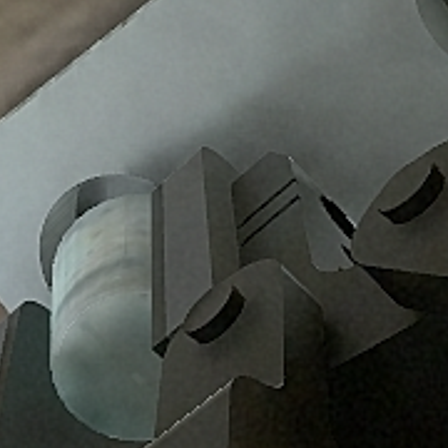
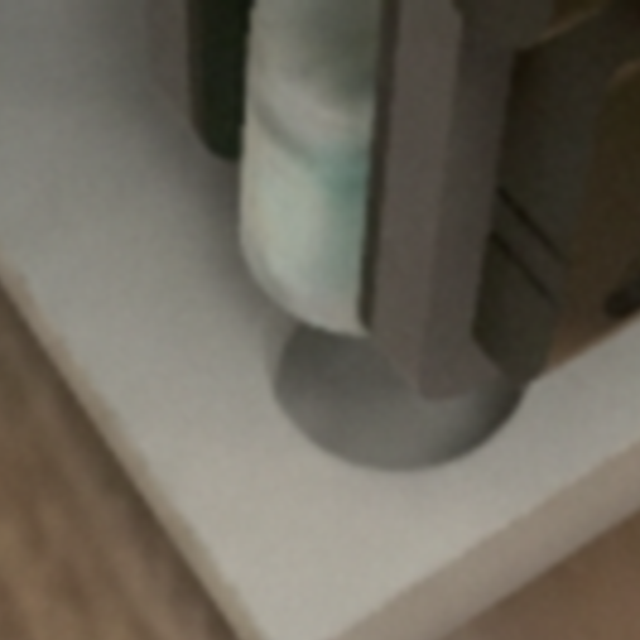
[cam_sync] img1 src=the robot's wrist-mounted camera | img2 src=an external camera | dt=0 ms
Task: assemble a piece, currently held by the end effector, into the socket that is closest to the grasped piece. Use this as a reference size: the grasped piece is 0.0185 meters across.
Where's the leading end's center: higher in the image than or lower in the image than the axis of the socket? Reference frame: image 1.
Higher
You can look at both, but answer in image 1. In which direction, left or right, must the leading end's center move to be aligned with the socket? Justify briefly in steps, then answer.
Leading end at [143, 278], socket at [126, 261]
Gap along the axis ≈ 8.8 mm
Pushed straight in, it lands at [167, 247]
Its miss has a component of 42.3 px right
Scale that way ≈ 8.97 px/mm
Offset = 42.3 / 8.97 = 4.7 mm
=> Left
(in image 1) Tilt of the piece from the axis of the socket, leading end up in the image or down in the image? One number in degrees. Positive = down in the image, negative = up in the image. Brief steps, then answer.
Leading end at [143, 278]
10 mm back along its center line: [141, 320]
If it were straight, that would be at [112, 317]
The difference has a component of 1.5 px down in the image
At about 9.46 px/mm, that's 1.5 / 9.46 = 0.2 mm
Its back end leans asin(0.2 / 10) = 1° that way, so its leading end points up in the image
=> -1
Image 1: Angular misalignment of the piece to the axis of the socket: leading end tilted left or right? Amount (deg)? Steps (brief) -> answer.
Leading end at [143, 278]
10 mm back along its center line: [141, 320]
If it were straight, that would be at [112, 317]
The difference has a component of 27.3 px right
At about 9.93 px/mm, that's 27.3 / 9.93 = 2.7 mm
Its back end leans asin(2.7 / 10) = 16° that way, so its leading end points left
=> 16 deg left
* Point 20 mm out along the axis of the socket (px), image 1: [63, 337]
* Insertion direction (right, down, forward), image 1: [0.24, -0.34, 0.91]
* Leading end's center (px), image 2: [374, 227]
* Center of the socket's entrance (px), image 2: [399, 340]
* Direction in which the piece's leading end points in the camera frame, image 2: [-0.02, 0.47, 0.88]
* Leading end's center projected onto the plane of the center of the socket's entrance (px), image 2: [377, 276]
